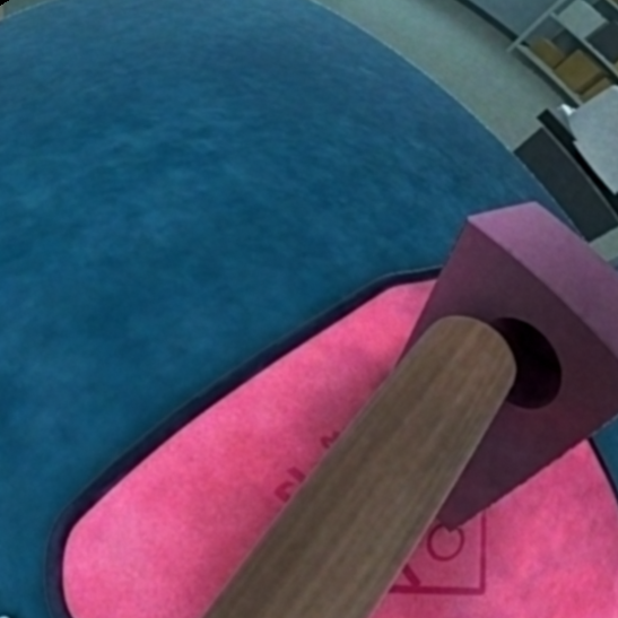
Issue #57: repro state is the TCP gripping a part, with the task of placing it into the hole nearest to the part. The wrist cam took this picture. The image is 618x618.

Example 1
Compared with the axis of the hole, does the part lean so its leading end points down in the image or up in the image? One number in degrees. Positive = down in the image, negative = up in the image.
-14
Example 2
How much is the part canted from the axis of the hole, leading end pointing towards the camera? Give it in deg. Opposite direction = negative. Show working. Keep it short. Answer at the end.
If it were straight, the part would be seen about 44° from end-on
It's seen about 43° from end-on
Its tail end leans 44 - 43 = 1° closer to the camera, so its leading end points farther from the camera
Final answer: -1
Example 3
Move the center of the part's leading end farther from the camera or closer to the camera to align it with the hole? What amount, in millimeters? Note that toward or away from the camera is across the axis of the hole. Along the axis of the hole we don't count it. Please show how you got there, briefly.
Leading end at [472, 353], hole at [516, 364]
Gap along the axis ≈ 7.2 mm
Pushed straight in, it lands at [487, 343]
Its miss has a component of 11.4 px farther from the camera
Scale that way ≈ 2.8 px/mm
Offset = 11.4 / 2.8 = 4.1 mm
Final answer: closer, 4.1 mm
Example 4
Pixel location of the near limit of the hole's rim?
[550, 343]
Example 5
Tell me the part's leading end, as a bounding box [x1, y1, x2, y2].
[430, 313, 516, 390]
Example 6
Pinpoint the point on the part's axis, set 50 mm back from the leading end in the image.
[369, 500]
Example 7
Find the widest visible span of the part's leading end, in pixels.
95 px
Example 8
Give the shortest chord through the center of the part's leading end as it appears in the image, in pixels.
66 px
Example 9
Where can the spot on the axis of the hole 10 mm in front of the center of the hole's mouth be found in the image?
[496, 379]
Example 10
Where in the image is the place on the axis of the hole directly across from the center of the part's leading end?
[502, 375]
